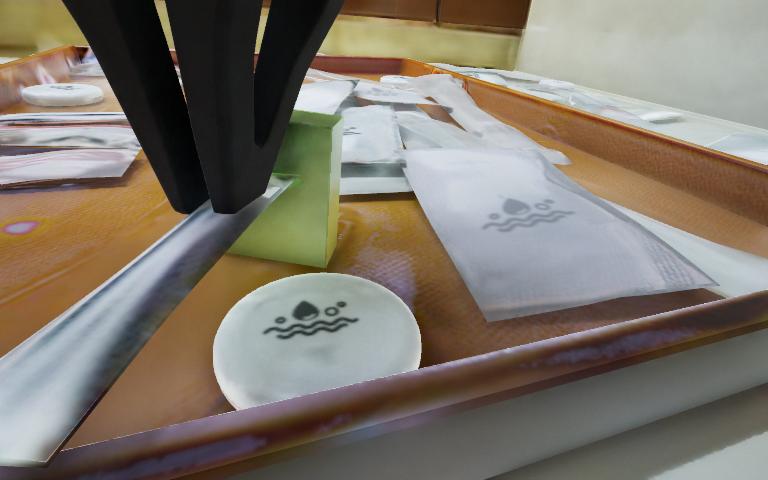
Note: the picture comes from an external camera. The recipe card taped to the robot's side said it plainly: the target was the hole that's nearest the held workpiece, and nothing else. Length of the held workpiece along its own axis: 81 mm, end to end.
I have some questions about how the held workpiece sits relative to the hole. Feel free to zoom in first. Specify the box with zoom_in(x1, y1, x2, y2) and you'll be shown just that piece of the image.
zoom_in(90, 90, 310, 310)
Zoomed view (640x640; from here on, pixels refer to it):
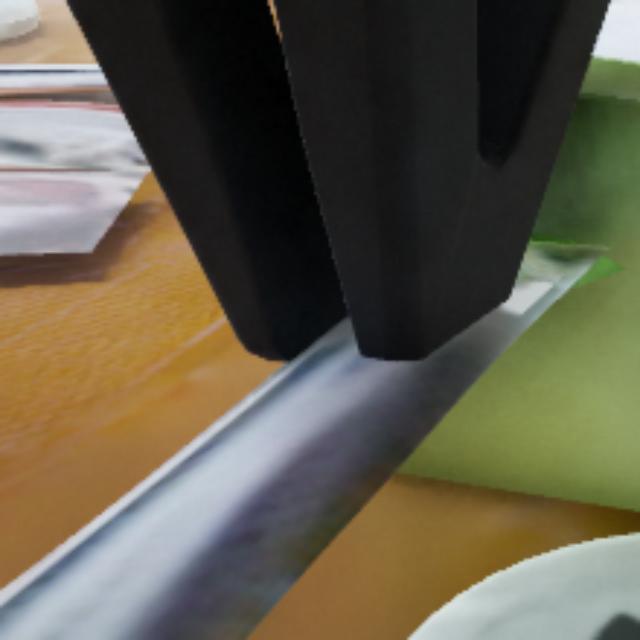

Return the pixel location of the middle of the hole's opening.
[528, 260]

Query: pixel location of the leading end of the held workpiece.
[521, 239]

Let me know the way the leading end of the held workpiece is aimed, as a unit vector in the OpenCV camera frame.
[0.12, -0.48, 0.87]

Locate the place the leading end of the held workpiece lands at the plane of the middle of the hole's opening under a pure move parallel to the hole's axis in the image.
[521, 238]

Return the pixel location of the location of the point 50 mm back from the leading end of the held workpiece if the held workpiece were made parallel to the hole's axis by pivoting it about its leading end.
[181, 545]

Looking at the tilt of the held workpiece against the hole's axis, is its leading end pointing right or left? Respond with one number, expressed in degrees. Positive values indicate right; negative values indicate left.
0

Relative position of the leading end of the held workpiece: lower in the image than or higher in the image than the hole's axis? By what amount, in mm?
Higher, 2.1 mm

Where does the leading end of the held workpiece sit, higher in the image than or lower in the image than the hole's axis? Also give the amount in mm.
Higher, 2.1 mm
